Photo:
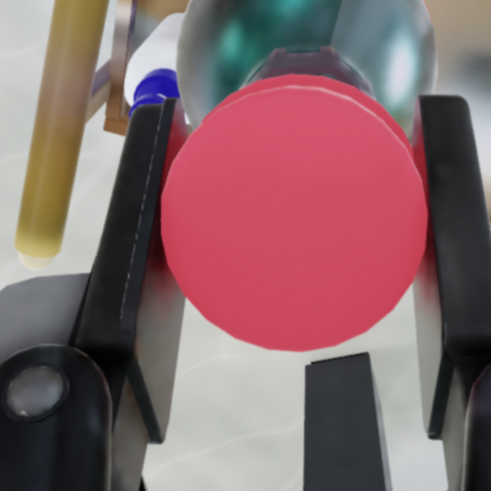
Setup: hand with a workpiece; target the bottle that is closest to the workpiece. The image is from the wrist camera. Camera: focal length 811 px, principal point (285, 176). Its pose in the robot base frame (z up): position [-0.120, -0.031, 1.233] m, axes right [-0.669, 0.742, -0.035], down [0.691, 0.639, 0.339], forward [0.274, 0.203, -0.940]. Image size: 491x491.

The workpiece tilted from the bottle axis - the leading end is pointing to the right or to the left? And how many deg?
Right, 1 degree
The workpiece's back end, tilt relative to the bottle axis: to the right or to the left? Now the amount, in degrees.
Left, 1 degree
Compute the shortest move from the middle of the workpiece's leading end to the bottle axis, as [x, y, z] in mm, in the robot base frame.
[-0.4, 0.6, 0.0]
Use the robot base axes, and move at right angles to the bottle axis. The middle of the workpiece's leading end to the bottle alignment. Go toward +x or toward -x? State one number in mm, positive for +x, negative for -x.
-0.4
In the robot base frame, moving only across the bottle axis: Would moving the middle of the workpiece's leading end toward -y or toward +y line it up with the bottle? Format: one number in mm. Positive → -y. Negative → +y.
-0.6
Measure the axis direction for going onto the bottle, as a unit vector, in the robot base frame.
[0.00, 0.00, -1.00]
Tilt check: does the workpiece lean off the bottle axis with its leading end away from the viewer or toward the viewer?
Away
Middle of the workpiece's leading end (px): (299, 196)
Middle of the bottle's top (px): (306, 138)
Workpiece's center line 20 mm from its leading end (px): (292, 223)
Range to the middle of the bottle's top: 13.5 cm
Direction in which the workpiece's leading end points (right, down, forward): [0.05, -0.12, 0.99]
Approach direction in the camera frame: [0.03, -0.34, 0.94]
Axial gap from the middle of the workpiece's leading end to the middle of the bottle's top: 27.0 mm
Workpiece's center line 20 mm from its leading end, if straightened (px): (295, 261)
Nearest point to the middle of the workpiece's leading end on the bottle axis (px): (304, 197)
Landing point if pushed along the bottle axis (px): (302, 138)
